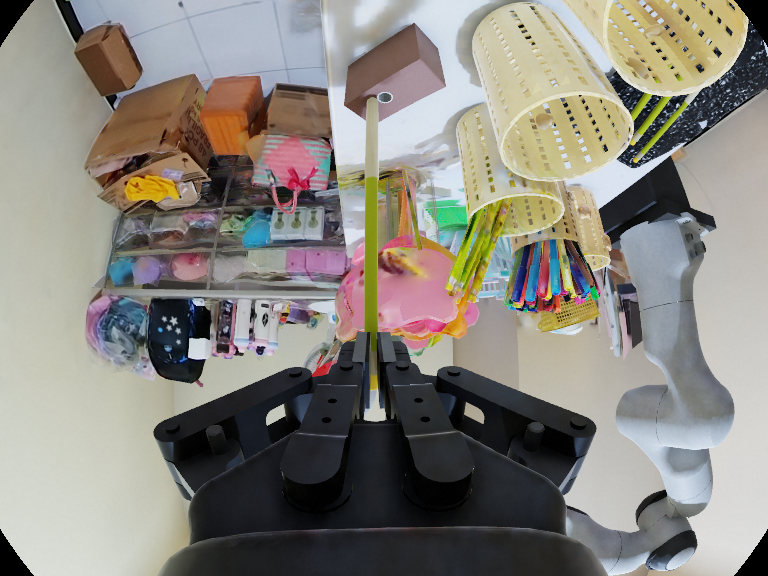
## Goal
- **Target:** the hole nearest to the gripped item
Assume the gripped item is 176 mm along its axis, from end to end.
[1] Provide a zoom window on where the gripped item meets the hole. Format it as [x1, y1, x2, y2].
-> [310, 70, 410, 170]
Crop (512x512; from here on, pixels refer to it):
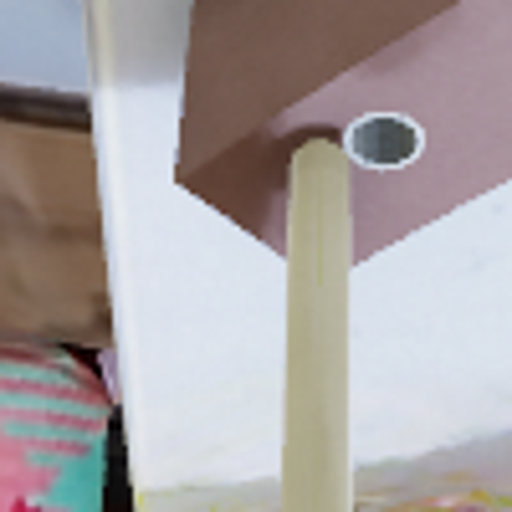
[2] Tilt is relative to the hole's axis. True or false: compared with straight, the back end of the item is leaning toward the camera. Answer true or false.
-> false
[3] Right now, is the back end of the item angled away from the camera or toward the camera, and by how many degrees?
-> Away from the camera, 4 degrees
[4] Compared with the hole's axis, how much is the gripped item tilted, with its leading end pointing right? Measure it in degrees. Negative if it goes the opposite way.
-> 0
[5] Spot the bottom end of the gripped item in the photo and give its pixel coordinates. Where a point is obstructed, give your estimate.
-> [320, 152]
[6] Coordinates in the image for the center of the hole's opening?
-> [384, 141]
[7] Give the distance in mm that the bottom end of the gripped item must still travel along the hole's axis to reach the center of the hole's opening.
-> 2.8 mm
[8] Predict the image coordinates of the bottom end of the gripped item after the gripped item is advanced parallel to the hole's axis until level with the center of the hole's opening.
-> [320, 138]
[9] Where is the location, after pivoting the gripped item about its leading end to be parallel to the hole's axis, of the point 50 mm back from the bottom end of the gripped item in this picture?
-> [314, 447]
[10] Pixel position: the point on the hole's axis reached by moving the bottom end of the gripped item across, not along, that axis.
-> [384, 155]
